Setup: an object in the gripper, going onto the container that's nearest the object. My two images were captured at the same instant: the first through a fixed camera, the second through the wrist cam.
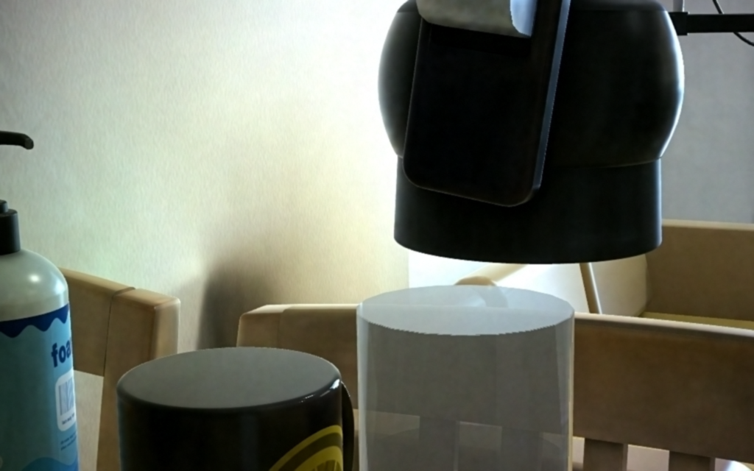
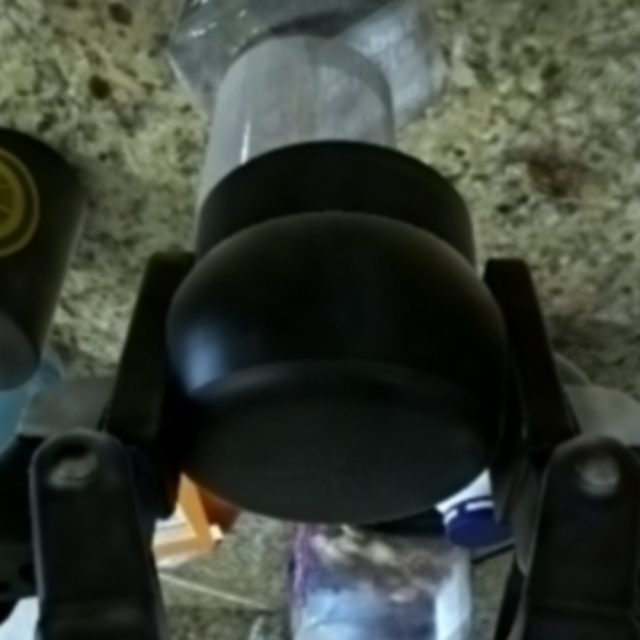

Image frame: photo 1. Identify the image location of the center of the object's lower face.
(525, 239)

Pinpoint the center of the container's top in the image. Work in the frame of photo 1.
(464, 307)

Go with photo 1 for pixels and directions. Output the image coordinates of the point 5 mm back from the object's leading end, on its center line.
(526, 211)

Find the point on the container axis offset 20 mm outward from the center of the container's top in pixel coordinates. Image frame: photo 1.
(464, 205)

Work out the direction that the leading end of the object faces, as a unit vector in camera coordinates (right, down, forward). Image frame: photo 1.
[0.00, 0.99, 0.17]

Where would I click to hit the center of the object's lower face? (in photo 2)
(334, 245)

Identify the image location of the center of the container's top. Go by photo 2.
(298, 236)

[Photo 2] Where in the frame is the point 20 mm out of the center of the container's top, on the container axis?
(295, 316)

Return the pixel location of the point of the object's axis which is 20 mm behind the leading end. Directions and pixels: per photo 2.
(333, 338)

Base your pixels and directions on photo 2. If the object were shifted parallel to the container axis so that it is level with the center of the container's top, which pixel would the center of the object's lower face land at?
(334, 183)

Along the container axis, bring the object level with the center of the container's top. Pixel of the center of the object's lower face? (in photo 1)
(525, 322)

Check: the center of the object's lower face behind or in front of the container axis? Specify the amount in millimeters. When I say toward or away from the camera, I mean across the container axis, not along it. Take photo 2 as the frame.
14.7 mm in front

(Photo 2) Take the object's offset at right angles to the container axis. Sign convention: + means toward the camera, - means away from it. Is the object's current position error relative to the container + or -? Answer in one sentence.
The error is +.

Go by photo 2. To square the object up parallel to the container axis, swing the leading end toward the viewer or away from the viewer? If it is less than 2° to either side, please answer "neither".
neither

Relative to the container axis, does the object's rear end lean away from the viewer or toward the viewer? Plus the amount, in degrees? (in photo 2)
1° toward

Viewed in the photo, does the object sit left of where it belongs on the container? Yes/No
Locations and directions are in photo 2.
No

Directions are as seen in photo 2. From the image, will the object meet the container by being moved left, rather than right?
Yes
